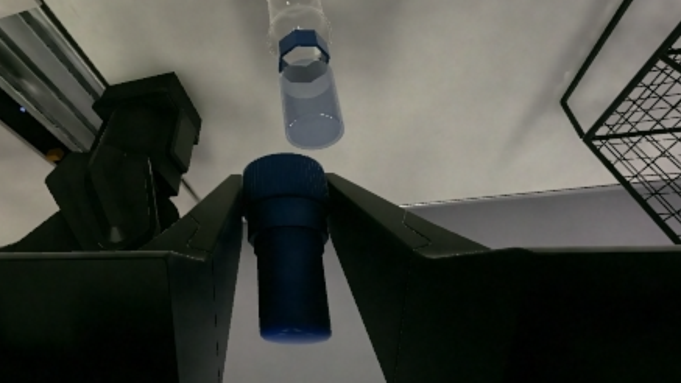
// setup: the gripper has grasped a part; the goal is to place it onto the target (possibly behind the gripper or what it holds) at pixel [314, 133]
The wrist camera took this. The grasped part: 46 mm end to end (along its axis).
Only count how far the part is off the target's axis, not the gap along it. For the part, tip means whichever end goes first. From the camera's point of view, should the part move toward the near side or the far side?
Toward the near side.
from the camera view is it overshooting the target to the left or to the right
to the left
